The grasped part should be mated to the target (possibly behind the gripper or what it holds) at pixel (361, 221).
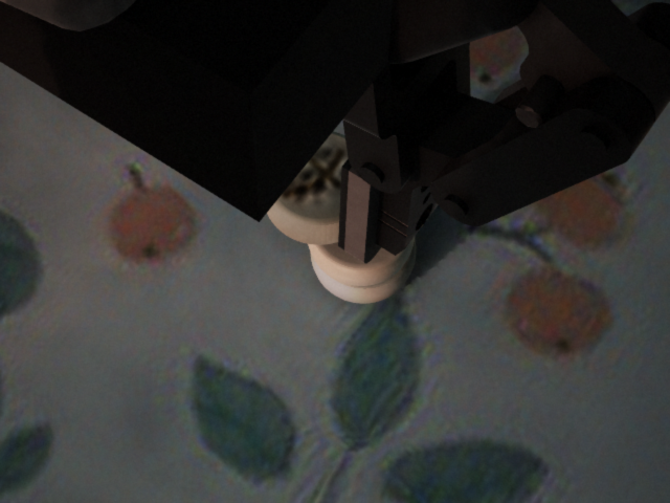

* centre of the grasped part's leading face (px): [318, 198]
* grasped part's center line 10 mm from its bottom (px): [319, 175]
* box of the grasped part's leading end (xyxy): [263, 151, 373, 247]
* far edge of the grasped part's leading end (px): [320, 151]
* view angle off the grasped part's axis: 30°
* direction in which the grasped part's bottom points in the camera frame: [-0.03, 0.47, 0.88]
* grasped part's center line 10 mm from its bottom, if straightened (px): [318, 177]
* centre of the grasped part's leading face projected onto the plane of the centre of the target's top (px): [317, 227]
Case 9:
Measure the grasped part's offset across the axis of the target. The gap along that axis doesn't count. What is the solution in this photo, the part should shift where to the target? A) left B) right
B
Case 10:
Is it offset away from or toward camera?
Toward
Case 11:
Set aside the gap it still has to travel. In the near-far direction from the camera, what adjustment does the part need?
Move it farther from the camera.
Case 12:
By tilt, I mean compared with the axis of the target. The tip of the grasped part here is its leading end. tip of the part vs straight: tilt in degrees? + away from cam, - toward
-3°
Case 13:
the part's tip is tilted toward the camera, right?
yes
